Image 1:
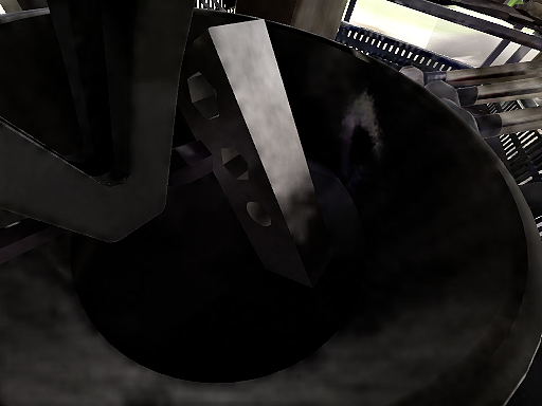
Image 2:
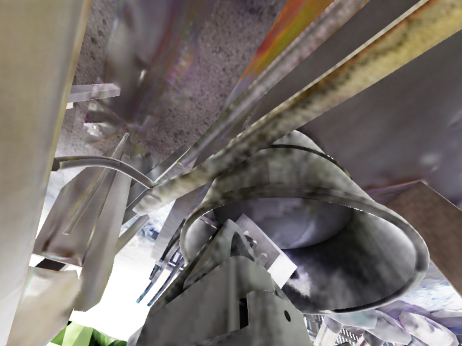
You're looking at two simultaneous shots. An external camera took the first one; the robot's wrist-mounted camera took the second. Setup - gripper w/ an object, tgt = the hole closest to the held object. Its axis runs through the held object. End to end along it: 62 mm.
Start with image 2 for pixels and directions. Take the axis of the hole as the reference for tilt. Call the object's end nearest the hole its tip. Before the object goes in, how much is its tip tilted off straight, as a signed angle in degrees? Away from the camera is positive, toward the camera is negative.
+5°

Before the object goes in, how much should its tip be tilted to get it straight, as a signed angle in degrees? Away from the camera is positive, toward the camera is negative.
-5°

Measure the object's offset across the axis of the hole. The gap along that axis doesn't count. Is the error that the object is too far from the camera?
No

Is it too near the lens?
Yes

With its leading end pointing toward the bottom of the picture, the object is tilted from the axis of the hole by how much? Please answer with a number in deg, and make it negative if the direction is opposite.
-6

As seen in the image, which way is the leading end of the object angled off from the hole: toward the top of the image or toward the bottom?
top
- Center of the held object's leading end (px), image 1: (201, 156)
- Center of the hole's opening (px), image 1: (234, 164)
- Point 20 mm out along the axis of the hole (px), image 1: (190, 195)
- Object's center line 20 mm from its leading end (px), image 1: (141, 183)
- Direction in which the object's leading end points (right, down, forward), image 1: [0.56, -0.49, 0.67]
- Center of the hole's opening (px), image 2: (252, 246)
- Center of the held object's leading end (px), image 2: (249, 244)
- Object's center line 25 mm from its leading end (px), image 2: (230, 232)
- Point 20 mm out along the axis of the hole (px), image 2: (238, 235)
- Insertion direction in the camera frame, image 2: [0.72, 0.65, 0.24]
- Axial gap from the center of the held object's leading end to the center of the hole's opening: 9.5 mm
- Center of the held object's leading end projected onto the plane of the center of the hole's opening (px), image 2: (256, 249)
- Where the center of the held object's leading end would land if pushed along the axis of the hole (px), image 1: (222, 144)
